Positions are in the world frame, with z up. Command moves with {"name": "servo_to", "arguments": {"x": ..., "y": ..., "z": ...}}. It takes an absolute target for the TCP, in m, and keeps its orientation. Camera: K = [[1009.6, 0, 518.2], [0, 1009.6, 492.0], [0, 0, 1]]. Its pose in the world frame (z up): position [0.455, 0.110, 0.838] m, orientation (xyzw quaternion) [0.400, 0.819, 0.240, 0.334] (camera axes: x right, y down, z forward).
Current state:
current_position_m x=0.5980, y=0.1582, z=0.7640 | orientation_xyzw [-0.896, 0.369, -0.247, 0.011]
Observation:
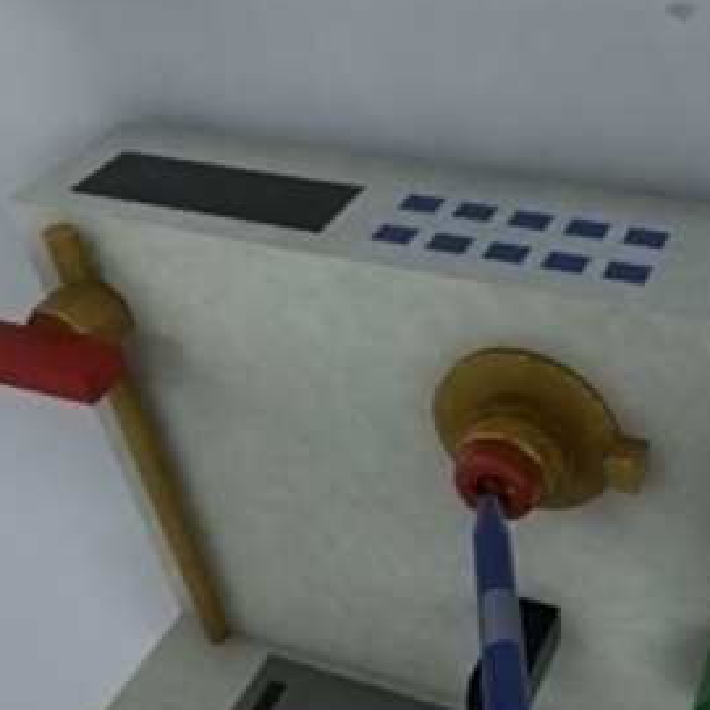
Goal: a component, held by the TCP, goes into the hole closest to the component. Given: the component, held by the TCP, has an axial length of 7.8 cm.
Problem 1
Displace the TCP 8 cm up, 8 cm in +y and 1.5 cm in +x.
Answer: {"name": "servo_to", "arguments": {"x": 0.6130, "y": 0.2382, "z": 0.8440}}

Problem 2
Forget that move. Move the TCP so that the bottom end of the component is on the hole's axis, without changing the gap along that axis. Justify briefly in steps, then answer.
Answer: Now at x=0.5980, y=0.1582, z=0.7640
Move by x=0.0004, y=-0.0001, z=0.0000
x: 0.5980 + 0.0004 = 0.5984
y: 0.1582 - 0.0001 = 0.1581
z: 0.7640 + 0.0000 = 0.7640
Answer: {"name": "servo_to", "arguments": {"x": 0.5984, "y": 0.1581, "z": 0.7640}}
